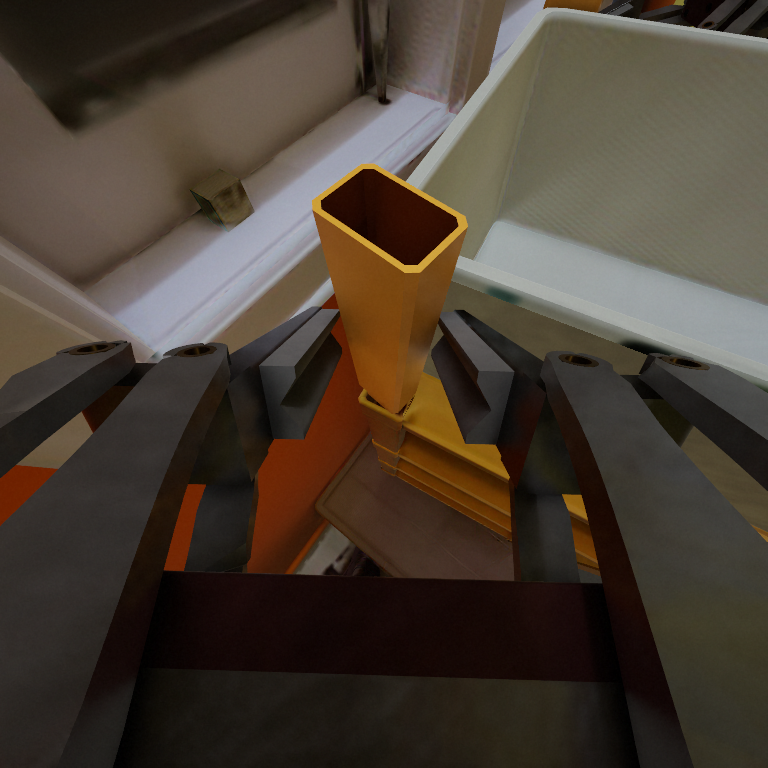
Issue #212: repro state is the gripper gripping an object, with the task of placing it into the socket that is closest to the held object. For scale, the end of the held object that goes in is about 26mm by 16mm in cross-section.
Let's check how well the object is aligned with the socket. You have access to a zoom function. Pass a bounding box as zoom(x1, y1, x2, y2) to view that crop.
zoom(310, 310, 460, 460)
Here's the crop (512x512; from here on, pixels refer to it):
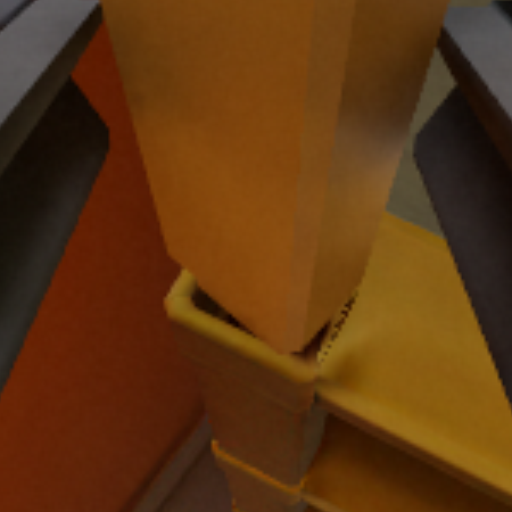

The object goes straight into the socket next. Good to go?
No. Tilt the object's back end 2 degrees away from the camera, pivoting on its lower end. Twist it 13 degrees counterclockwise, as seen from its back end. Then push it straight in.
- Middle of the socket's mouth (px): (261, 297)
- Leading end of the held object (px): (263, 292)
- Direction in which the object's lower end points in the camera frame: [0.01, 0.35, 0.94]
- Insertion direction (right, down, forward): [0.02, 0.39, 0.92]
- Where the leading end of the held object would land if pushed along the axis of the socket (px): (263, 299)
